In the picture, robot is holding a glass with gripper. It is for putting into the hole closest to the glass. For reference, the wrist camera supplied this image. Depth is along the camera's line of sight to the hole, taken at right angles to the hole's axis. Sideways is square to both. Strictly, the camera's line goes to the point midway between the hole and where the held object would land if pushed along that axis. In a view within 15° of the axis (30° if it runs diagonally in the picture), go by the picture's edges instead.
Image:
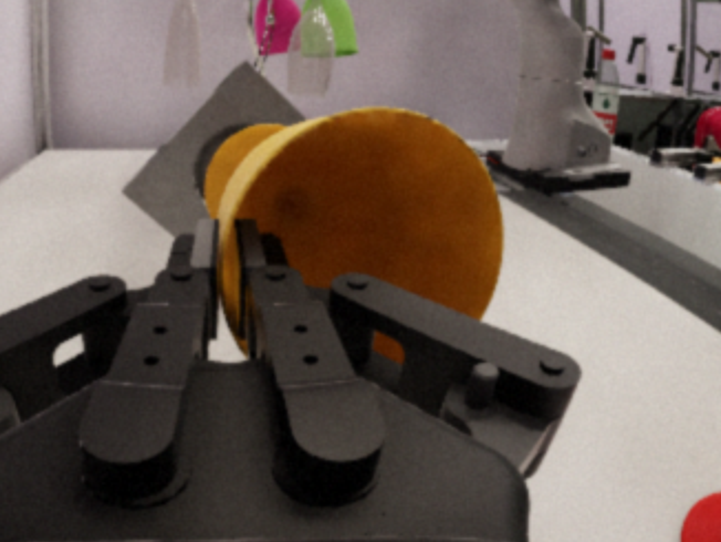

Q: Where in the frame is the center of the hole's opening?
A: (244, 174)
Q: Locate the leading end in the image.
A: (268, 188)
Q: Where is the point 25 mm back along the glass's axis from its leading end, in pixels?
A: (276, 194)
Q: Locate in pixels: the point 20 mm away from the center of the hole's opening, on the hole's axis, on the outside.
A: (247, 181)
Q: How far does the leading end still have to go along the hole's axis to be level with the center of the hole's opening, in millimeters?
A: Unclear from this far: roughly 69 to 107 mm. A closer look would help.
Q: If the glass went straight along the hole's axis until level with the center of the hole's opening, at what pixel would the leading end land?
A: (251, 155)
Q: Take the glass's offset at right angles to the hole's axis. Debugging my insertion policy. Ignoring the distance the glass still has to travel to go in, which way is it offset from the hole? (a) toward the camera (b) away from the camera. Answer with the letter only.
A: a
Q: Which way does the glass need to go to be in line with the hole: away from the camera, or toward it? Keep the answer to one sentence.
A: It needs to go away from the camera.
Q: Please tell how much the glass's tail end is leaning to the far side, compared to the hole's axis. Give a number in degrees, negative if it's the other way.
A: -9
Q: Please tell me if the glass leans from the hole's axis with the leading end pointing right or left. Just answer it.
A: Left
